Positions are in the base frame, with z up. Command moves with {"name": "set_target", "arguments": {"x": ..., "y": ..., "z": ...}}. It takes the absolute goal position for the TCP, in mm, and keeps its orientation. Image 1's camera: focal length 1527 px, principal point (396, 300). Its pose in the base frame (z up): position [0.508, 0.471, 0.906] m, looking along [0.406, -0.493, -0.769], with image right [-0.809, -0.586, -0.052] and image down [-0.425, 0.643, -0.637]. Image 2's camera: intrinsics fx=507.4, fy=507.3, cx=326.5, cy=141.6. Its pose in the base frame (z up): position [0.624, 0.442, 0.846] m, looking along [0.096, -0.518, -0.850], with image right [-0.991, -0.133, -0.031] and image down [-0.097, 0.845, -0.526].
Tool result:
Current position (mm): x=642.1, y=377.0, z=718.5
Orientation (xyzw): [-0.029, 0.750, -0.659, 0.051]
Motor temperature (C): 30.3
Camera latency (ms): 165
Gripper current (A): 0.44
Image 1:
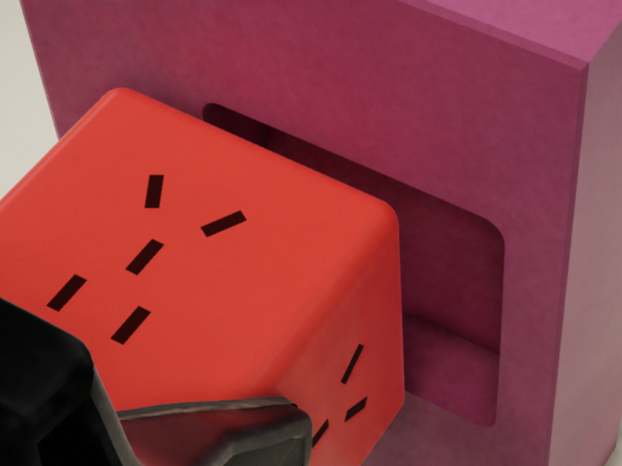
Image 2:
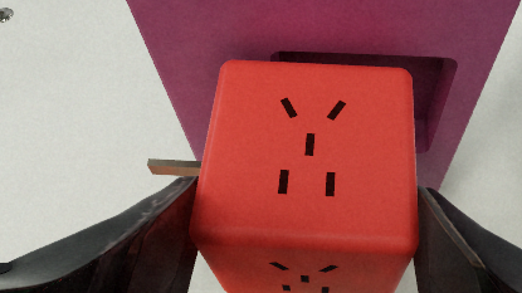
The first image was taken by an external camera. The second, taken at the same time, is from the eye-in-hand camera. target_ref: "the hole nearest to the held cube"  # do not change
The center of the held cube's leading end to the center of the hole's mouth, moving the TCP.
{"name": "set_target", "arguments": {"x": 627.2, "y": 371.5, "z": 714.3}}
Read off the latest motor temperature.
30.3 C
